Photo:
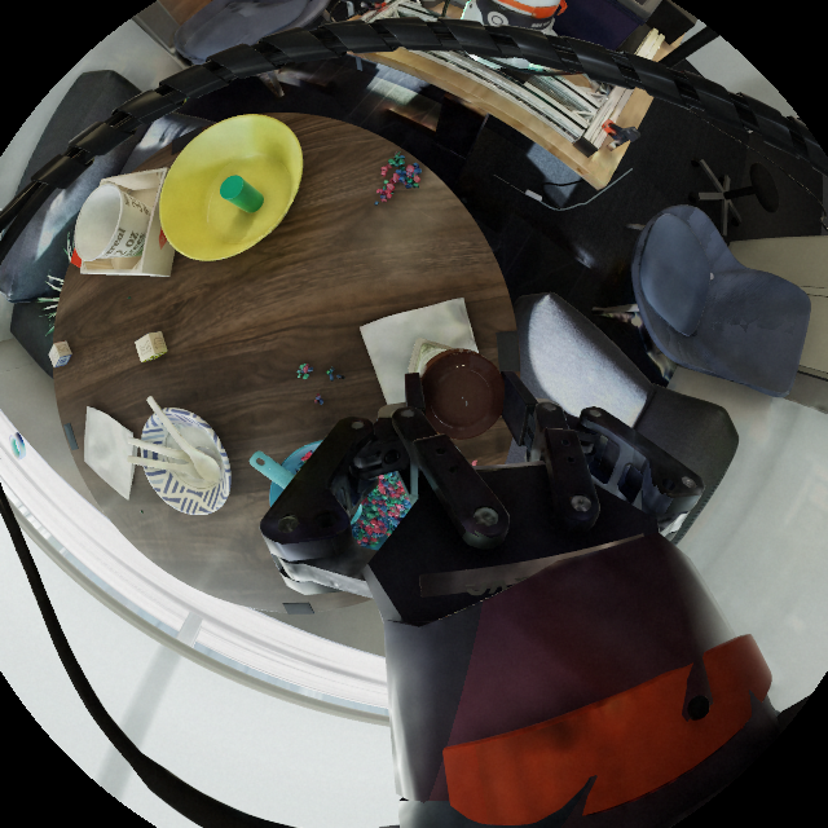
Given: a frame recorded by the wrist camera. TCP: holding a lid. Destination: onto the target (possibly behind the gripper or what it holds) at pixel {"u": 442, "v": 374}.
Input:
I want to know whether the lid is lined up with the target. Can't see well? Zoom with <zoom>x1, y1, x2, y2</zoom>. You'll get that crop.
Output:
<zoom>360, 290, 530, 460</zoom>
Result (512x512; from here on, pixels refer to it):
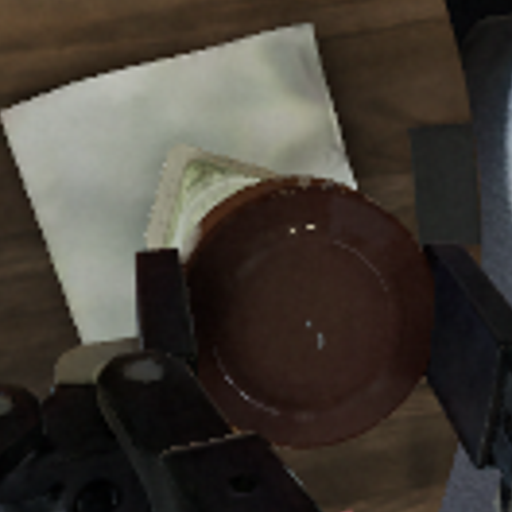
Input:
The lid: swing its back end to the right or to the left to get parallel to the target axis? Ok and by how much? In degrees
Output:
Right, 1°
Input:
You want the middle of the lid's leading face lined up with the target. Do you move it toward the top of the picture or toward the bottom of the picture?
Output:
Down
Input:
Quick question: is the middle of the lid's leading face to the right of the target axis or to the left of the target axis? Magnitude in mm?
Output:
Left, 7 mm
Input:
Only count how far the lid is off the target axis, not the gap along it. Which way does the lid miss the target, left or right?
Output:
left
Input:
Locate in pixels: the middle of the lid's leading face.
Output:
(296, 304)
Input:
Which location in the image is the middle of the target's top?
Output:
(248, 252)
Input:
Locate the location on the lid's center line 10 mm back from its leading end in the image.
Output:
(306, 319)
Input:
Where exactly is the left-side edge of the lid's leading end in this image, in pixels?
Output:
(166, 305)
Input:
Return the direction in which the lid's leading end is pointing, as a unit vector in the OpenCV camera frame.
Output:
[-0.03, -0.31, 0.95]
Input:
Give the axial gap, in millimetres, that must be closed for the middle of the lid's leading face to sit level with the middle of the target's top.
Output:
Hard to tell from nearly end-on: probably 93 to 122 mm. A look from the side would help.
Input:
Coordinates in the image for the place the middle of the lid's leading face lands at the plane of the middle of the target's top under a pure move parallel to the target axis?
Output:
(223, 221)
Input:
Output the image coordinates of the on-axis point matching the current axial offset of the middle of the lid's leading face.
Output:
(334, 353)
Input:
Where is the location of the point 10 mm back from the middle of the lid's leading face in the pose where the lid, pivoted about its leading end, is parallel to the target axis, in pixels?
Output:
(307, 317)
